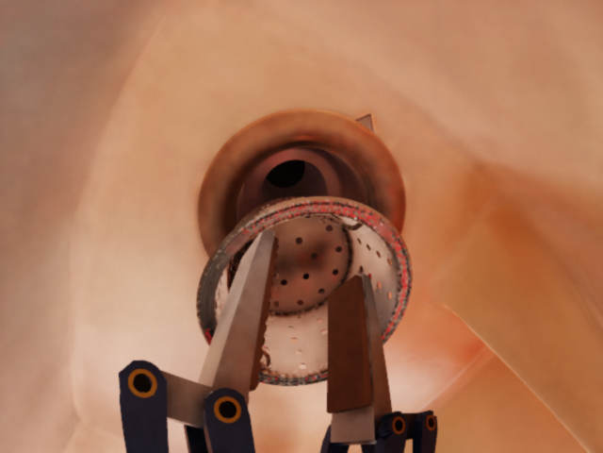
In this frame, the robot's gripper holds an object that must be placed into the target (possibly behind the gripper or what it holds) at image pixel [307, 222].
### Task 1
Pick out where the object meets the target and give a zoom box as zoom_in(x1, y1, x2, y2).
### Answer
zoom_in(90, 50, 450, 410)
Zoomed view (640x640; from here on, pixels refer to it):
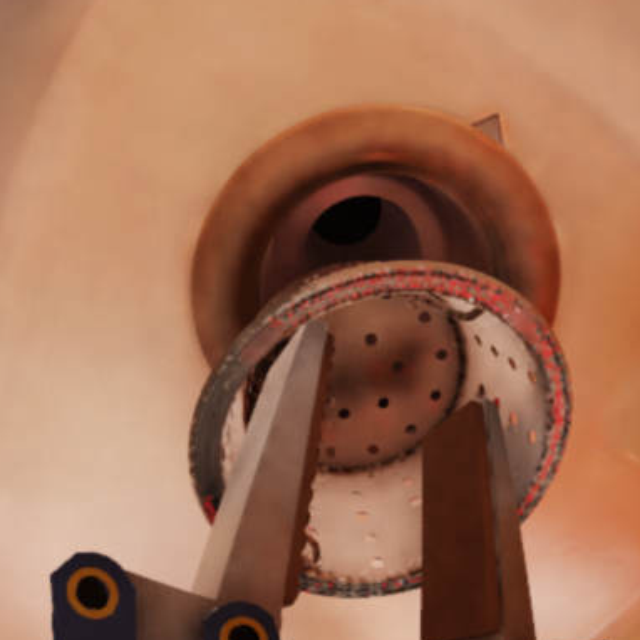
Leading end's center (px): (356, 376)
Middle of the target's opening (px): (386, 306)
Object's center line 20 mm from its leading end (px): (373, 412)
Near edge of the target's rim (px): (344, 151)
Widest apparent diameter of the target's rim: 304 px
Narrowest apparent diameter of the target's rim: 284 px
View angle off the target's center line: 22 degrees
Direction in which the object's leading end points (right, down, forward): [-0.23, -0.30, 0.93]
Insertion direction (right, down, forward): [-0.13, -0.36, 0.92]
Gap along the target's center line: 15.2 mm
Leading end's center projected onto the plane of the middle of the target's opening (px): (352, 352)
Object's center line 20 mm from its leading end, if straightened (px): (364, 418)
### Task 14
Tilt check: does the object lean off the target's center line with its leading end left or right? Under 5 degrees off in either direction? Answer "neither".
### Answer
Left
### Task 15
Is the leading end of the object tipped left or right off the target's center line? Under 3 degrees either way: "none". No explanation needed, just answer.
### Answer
Left
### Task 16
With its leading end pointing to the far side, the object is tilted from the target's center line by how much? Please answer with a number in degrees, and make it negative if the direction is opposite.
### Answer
2
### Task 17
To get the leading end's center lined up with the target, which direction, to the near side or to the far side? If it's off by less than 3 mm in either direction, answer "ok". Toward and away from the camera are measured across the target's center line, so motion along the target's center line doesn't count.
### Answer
Near side
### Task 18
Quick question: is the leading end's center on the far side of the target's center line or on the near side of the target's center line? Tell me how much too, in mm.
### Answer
Far side, 10.9 mm
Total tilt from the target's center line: 7 degrees
